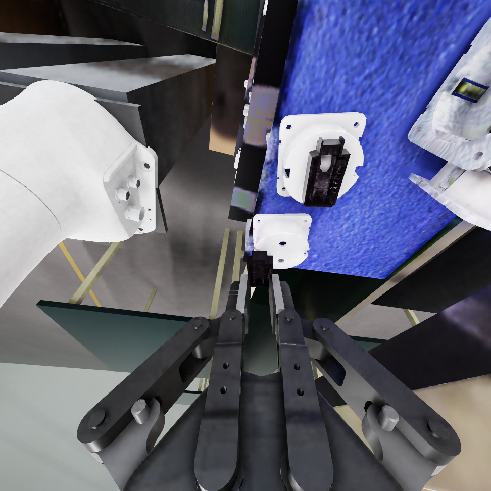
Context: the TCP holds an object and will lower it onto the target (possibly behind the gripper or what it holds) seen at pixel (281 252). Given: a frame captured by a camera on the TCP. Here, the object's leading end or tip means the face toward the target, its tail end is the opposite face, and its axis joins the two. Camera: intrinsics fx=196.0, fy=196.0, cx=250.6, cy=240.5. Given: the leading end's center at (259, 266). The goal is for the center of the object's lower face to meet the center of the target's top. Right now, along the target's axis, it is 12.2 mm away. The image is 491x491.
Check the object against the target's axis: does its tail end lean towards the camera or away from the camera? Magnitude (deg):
Away, 1°

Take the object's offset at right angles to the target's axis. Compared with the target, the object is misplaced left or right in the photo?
Left

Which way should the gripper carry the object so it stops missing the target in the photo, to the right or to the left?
It should carry it to the right.
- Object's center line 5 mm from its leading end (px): (259, 271)
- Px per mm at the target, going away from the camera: 0.9
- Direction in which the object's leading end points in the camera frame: [0.03, -0.71, 0.71]
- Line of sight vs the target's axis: 48°
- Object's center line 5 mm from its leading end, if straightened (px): (259, 271)
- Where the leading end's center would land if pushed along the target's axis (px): (259, 253)
